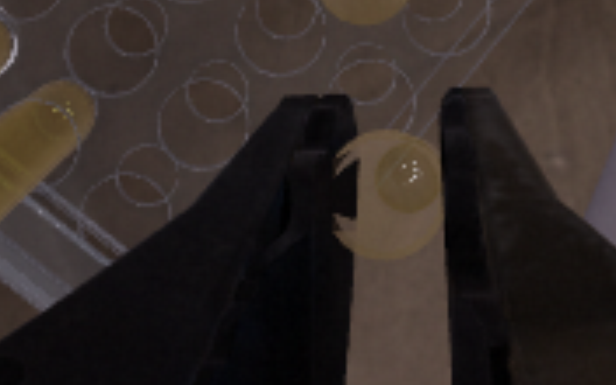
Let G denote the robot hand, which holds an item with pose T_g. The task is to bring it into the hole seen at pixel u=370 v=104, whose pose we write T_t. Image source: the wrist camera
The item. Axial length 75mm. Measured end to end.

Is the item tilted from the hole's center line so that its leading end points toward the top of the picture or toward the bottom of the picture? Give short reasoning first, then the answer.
Leading end at [409, 176]
50 mm back along its center line: [396, 186]
If it were straight, that would be at [435, 291]
The difference has a component of 101.6 px toward the top of the picture
At about 8.9 px/mm, that's 101.6 / 8.9 = 11.4 mm
Its tail end leans asin(11.4 / 50) = 13° that way, so its leading end points toward the bottom of the picture
Answer: Down
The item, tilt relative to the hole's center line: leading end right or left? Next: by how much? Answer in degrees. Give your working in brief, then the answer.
Leading end at [409, 176]
50 mm back along its center line: [396, 186]
If it were straight, that would be at [435, 291]
The difference has a component of 38.5 px left
At about 8.86 px/mm, that's 38.5 / 8.86 = 4.3 mm
Its tail end leans asin(4.3 / 50) = 5° that way, so its leading end points right
Answer: 5 deg right
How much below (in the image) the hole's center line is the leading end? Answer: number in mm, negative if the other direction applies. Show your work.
Leading end at [409, 176], hole at [370, 104]
Gap along the axis ≈ 11.1 mm
Pushed straight in, it lands at [405, 158]
Its miss has a component of 54.6 px toward the bottom of the picture
Scale that way ≈ 6.4 px/mm
Offset = 54.6 / 6.4 = 8.5 mm
Answer: 8.5
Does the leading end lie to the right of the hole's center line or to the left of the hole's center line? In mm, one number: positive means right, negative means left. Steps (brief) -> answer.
Leading end at [409, 176], hole at [370, 104]
Gap along the axis ≈ 11.1 mm
Pushed straight in, it lands at [405, 158]
Its miss has a component of 35.3 px right
Scale that way ≈ 6.38 px/mm
Offset = 35.3 / 6.38 = 5.5 mm
Answer: 5.5
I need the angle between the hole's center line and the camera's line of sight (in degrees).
12
